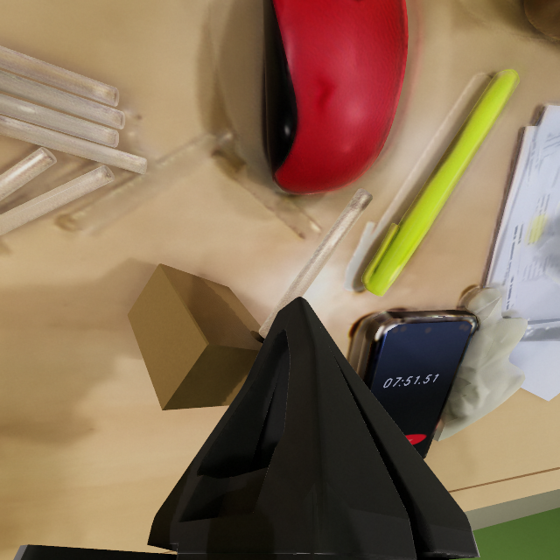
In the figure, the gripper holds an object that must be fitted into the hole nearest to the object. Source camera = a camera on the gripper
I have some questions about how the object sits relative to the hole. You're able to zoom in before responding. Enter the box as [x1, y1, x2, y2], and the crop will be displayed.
[210, 270, 310, 370]
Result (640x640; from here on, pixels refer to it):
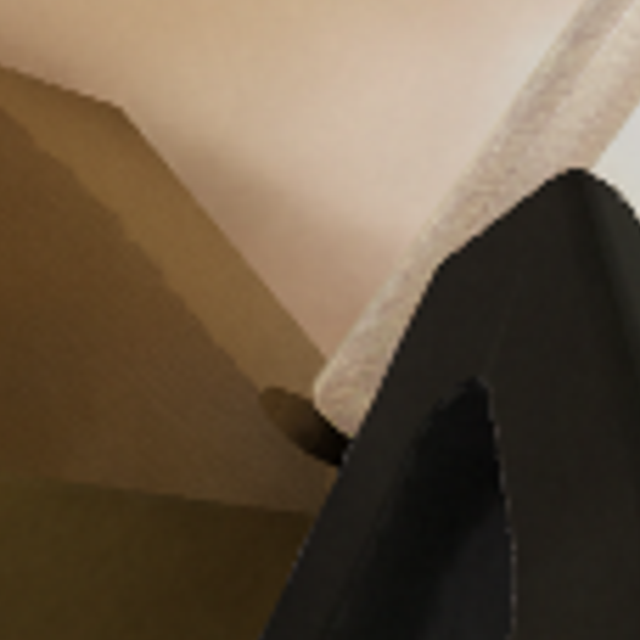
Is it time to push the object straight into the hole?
No. Move the object 2 mm left and 2 mm farther from the camera. Then slide it straight in.
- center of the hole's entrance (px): [312, 428]
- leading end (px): [349, 419]
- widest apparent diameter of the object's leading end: 101 px
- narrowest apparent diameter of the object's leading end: 33 px
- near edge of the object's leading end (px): [339, 433]
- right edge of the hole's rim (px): [363, 466]
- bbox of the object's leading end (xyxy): [307, 386, 390, 452]
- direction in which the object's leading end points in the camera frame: [-0.57, 0.81, 0.14]
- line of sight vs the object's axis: 71.3°
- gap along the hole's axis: 3 mm
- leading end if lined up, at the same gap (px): [335, 396]
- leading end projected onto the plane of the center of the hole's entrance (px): [325, 452]
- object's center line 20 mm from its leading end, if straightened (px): [521, 183]
